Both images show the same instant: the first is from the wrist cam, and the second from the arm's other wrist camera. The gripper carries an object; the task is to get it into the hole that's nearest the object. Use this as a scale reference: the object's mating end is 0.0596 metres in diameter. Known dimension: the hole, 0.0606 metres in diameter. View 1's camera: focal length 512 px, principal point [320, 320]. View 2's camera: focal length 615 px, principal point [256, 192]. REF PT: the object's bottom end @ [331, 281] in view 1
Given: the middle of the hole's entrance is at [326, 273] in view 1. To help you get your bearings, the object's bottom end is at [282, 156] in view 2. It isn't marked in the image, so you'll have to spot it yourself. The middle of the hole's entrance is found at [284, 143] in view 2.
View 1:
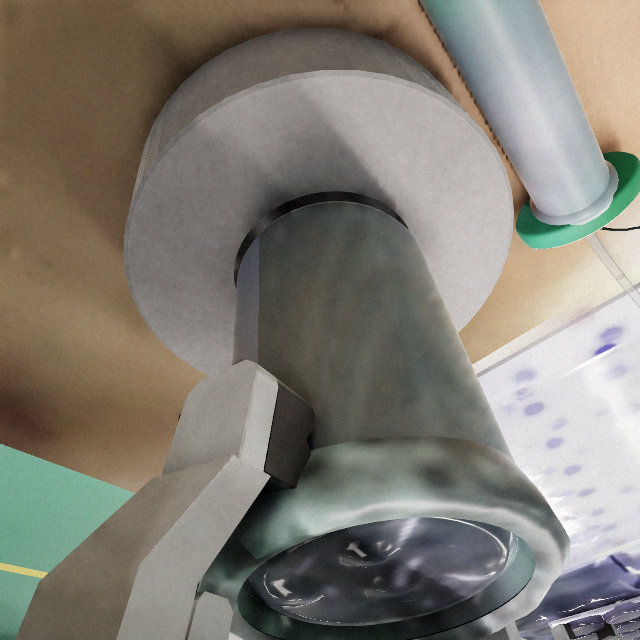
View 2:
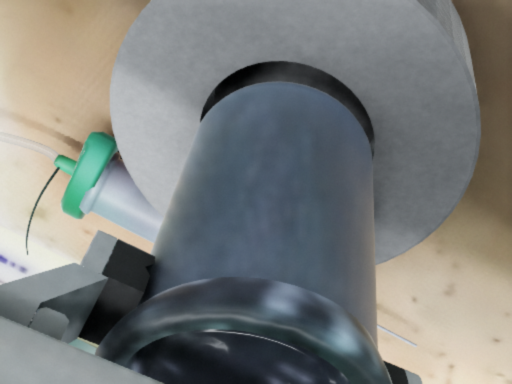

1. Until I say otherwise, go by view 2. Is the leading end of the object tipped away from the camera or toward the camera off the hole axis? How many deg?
0 degrees

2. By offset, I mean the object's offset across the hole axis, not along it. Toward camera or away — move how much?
2 mm toward the camera.

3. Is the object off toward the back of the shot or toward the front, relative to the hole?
Toward the back

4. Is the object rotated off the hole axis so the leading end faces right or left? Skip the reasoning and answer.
Left
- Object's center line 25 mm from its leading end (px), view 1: [340, 333]
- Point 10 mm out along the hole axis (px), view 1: [331, 293]
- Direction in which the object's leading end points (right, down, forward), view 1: [-0.09, -0.65, 0.76]
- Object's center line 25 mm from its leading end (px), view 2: [274, 203]
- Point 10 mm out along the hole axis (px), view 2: [280, 159]
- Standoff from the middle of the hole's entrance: 6 mm
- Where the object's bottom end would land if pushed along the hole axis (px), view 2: [285, 146]
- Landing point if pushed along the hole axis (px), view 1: [328, 270]
